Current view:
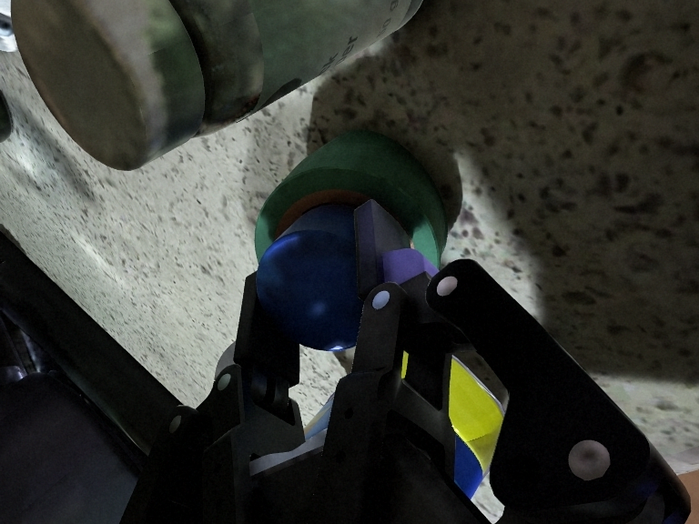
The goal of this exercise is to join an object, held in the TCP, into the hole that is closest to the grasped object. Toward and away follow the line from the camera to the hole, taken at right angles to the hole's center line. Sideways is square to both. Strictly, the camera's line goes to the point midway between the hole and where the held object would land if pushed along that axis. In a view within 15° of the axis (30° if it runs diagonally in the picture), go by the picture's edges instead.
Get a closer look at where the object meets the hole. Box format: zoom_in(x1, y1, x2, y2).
zoom_in(250, 160, 450, 360)
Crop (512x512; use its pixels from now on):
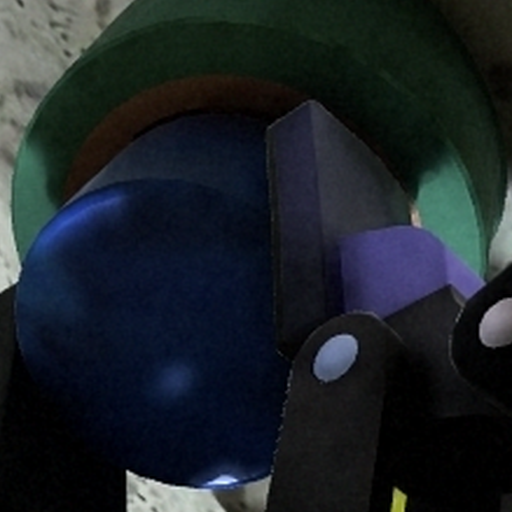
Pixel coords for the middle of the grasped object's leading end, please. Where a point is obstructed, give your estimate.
(235, 256)
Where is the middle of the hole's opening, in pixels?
(239, 249)
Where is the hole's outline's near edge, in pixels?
(300, 123)
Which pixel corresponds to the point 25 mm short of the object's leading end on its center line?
(177, 339)
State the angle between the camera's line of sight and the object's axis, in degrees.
29°
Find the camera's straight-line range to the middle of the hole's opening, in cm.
18.9 cm
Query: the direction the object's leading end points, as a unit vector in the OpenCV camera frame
[0.27, -0.40, 0.88]
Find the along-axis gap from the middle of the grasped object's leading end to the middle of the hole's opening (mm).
3.1 mm
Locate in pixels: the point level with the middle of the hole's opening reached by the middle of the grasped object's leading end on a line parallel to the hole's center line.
(240, 245)
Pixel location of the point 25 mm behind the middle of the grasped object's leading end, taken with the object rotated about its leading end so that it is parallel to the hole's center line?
(187, 355)
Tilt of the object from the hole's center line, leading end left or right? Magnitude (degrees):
Right, 4°
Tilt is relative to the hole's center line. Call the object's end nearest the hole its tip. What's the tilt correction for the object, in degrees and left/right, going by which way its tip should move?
4° left
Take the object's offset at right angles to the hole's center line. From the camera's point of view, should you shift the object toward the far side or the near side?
The far side
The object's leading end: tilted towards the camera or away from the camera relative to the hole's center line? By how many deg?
Away, 4°
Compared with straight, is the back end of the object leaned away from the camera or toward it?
Toward the camera
